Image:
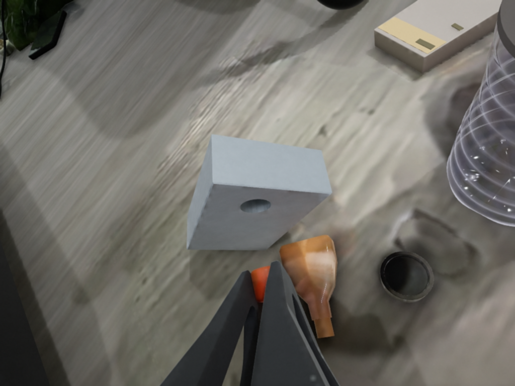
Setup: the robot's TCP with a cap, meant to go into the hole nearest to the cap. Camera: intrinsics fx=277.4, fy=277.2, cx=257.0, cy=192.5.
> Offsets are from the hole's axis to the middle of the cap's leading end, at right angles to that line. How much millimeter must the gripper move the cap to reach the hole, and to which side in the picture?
1 mm to the left
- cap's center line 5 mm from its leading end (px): [266, 280]
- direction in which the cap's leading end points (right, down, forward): [-0.20, -0.88, 0.43]
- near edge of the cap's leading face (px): [263, 266]
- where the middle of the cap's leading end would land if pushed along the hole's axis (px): [258, 212]
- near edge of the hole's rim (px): [254, 199]
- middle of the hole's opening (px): [255, 206]

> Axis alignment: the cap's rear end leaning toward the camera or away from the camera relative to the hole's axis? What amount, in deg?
away, 3°

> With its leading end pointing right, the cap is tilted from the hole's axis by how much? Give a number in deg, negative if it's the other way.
-6

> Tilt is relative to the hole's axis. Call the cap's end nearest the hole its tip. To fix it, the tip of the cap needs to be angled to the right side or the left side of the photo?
It needs to be angled to the right side.
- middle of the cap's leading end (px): [264, 268]

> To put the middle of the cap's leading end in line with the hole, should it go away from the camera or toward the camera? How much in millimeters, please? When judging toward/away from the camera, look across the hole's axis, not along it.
toward, 8 mm
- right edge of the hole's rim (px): [271, 204]
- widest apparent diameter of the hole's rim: 31 px
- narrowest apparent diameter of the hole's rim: 13 px
